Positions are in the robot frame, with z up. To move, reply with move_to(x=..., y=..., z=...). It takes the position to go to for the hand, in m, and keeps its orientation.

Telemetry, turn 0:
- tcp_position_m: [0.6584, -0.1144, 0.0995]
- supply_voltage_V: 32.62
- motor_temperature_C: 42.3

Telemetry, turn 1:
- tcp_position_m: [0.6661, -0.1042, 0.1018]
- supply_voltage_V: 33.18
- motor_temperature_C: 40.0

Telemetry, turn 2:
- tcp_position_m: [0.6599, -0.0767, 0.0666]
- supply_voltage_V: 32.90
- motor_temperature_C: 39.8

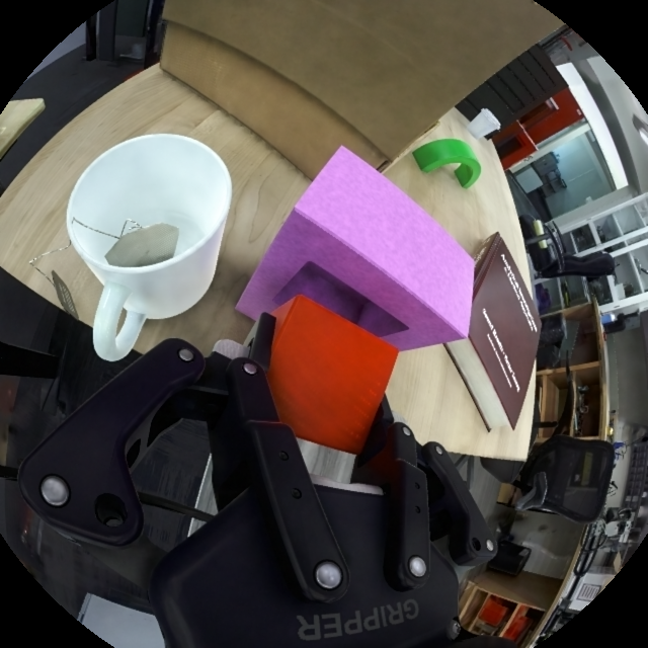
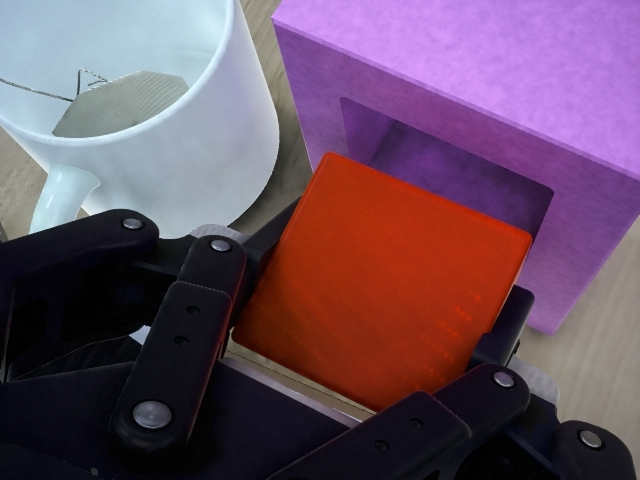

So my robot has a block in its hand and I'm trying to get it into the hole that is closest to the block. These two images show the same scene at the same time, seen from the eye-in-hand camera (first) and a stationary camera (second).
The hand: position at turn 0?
[0.6584, -0.1144, 0.0995]

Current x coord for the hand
0.6599

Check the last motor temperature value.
39.8 C

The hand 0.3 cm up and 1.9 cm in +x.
move_to(x=0.6789, y=-0.0767, z=0.0696)
